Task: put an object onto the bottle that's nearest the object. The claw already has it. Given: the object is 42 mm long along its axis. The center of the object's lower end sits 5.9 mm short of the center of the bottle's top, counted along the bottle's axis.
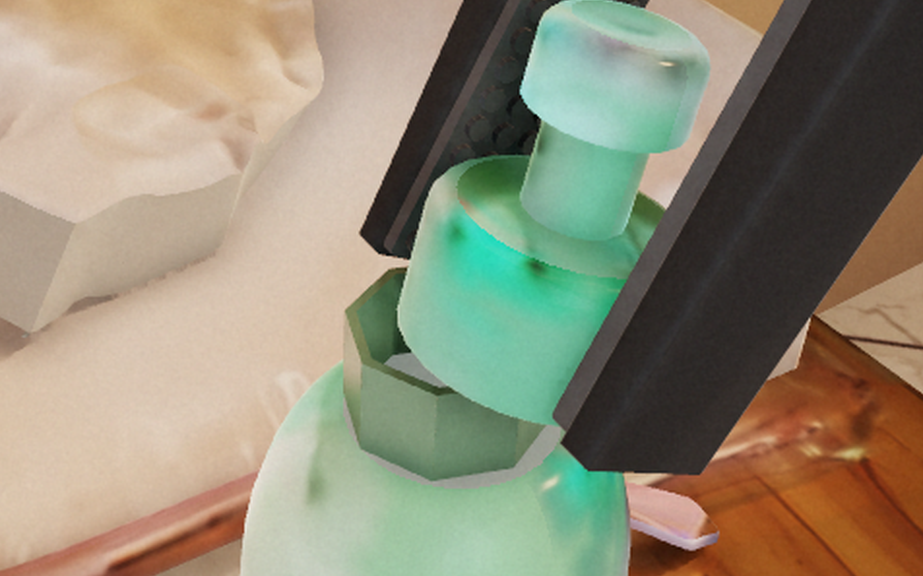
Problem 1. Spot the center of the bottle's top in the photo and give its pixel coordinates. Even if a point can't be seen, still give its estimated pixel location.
(451, 323)

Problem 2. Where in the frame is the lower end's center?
(531, 342)

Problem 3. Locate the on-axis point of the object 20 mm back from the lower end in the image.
(576, 199)

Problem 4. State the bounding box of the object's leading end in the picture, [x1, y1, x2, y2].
[397, 268, 663, 430]

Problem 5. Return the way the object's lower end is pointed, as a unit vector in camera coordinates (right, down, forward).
[-0.25, 0.89, 0.39]

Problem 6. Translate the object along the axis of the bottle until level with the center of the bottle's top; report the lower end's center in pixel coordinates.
(527, 379)

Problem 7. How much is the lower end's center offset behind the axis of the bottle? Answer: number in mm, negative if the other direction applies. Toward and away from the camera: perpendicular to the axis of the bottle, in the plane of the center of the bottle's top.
-9.7

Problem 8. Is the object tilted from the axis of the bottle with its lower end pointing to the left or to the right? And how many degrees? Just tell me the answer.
10 degrees left

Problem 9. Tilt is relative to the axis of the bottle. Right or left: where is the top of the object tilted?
right

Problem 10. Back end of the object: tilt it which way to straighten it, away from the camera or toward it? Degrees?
Toward the camera, 8°
